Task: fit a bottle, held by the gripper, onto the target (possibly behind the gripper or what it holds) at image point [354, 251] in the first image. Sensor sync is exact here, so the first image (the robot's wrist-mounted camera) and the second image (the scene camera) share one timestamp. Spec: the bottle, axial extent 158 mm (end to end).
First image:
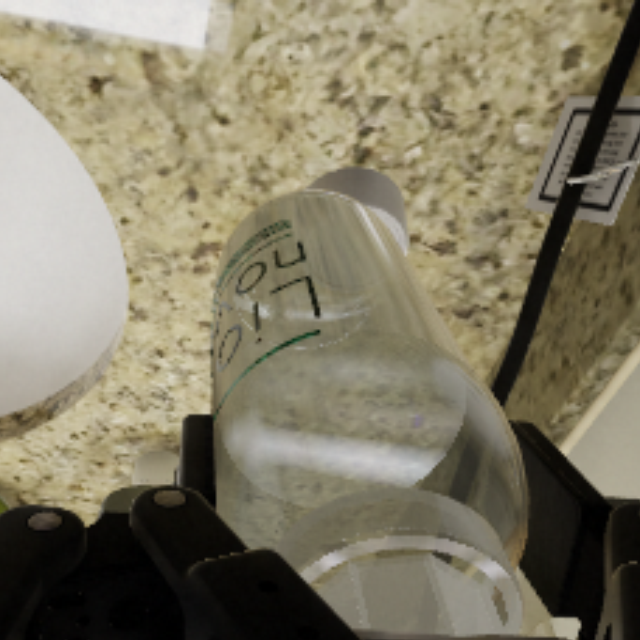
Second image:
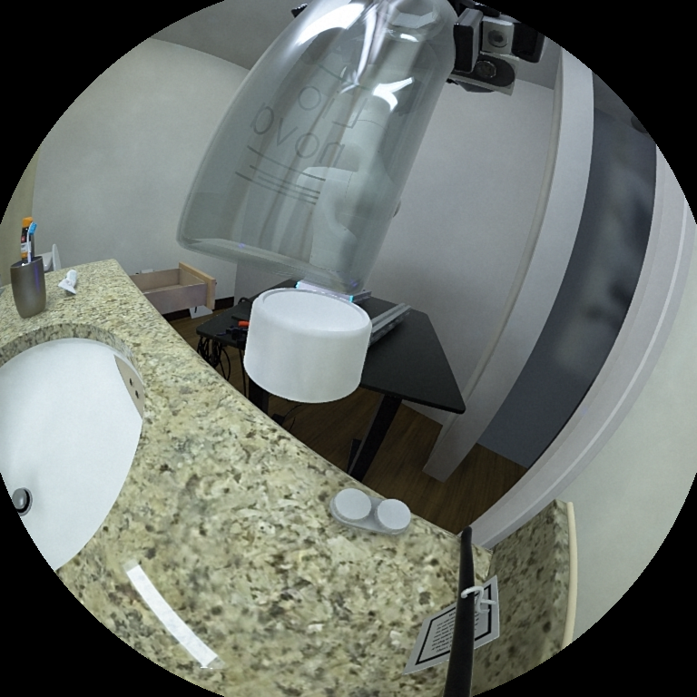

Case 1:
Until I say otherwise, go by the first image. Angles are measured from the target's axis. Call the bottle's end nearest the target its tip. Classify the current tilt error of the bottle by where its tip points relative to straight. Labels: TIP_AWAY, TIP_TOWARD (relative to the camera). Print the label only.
TIP_AWAY
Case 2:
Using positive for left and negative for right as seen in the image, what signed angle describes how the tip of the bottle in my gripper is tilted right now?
4°
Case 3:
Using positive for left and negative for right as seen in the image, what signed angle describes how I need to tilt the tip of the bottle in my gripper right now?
-4°
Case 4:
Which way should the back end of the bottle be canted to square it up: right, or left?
It should be canted left.
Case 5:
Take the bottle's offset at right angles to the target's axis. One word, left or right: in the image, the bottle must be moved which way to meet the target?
right
